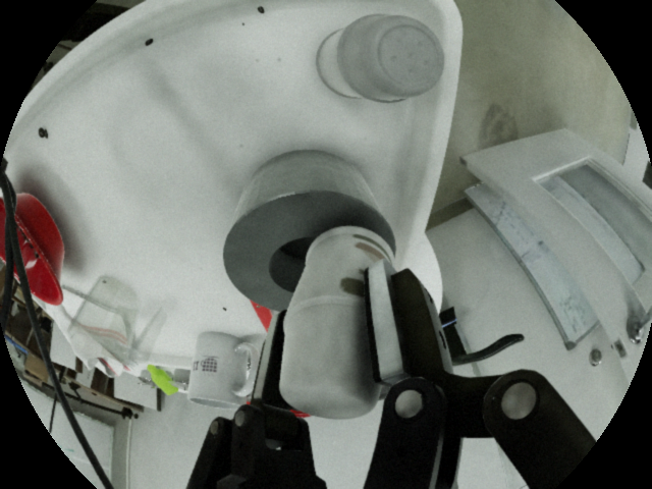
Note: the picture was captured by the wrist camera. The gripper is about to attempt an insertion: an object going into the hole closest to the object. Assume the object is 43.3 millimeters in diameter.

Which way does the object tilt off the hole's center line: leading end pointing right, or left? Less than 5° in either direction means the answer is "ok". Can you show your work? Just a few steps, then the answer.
Leading end at (350, 266)
50 mm back along its center line: (336, 352)
If it were straight, that would be at (374, 366)
The difference has a component of 36.4 px left
At about 2.96 px/mm, that's 36.4 / 2.96 = 12.3 mm
Its back end leans asin(12.3 / 50) = 14° that way, so its leading end points right
Answer: right

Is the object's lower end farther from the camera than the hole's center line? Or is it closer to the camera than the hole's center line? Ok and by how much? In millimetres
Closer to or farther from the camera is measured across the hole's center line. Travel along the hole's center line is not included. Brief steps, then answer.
Leading end at (350, 266), hole at (311, 269)
Gap along the axis ≈ 12.2 mm
Pushed straight in, it lands at (345, 249)
Its miss has a component of 14.4 px closer to the camera
Scale that way ≈ 1.29 px/mm
Offset = 14.4 / 1.29 = 11.2 mm
Answer: closer, 11.2 mm

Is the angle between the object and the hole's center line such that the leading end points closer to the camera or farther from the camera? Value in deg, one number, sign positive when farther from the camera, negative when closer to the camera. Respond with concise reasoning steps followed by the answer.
If it were straight, the object would be seen about 49° from end-on
It's seen about 34° from end-on
Its back end leans 49 - 34 = 15° closer to the camera, so its leading end points farther from the camera
Answer: 15

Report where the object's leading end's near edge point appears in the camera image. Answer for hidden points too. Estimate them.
(348, 225)

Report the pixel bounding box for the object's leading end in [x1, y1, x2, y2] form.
[306, 225, 395, 299]

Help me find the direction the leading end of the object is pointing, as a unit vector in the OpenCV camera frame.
[0.17, -0.47, 0.86]

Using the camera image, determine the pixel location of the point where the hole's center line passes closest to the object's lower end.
(312, 286)

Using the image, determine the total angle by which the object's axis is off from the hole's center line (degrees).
21°
